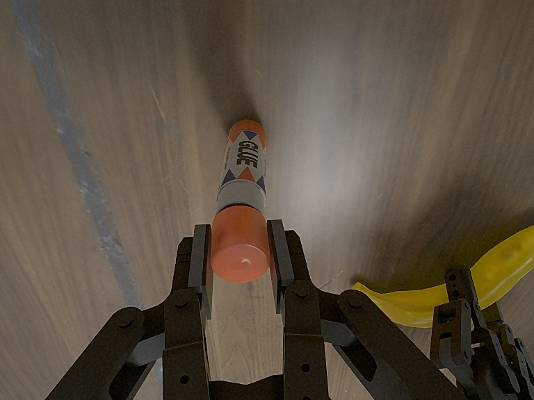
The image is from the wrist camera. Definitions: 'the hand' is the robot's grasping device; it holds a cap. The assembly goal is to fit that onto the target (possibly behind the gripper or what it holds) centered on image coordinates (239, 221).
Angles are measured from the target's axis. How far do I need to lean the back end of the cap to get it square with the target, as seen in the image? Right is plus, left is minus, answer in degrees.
-5.1°

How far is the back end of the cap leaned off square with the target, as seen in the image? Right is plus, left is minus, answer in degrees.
5.1°

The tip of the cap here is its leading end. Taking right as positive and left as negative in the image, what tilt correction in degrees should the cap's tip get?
5.1°
